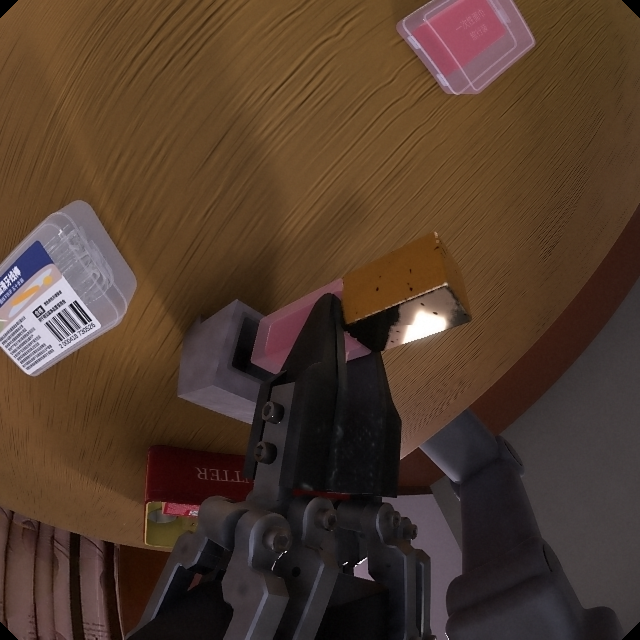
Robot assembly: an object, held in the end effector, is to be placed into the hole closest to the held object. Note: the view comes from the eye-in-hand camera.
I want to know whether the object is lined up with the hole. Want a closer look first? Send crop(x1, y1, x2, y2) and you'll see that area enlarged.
crop(160, 230, 410, 480)
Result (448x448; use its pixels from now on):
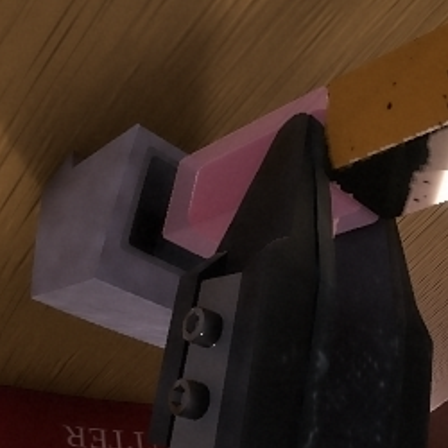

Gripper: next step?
It's lined up and straight, so slide it straight in.

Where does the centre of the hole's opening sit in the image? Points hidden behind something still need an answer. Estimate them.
[178, 217]

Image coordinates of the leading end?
[201, 214]

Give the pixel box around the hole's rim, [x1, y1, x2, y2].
[127, 153, 222, 280]

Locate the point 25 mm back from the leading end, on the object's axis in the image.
[276, 184]

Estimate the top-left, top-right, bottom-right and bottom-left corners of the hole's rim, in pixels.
[152, 153], [222, 194], [205, 280], [127, 243]

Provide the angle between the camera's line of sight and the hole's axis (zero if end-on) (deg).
39°

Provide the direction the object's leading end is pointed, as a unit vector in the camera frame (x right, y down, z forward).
[-0.73, 0.32, 0.61]

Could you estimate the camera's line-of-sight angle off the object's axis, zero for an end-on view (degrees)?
42°

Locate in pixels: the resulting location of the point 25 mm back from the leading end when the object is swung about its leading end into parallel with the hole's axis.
[275, 185]

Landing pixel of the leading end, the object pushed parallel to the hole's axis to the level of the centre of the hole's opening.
[178, 223]
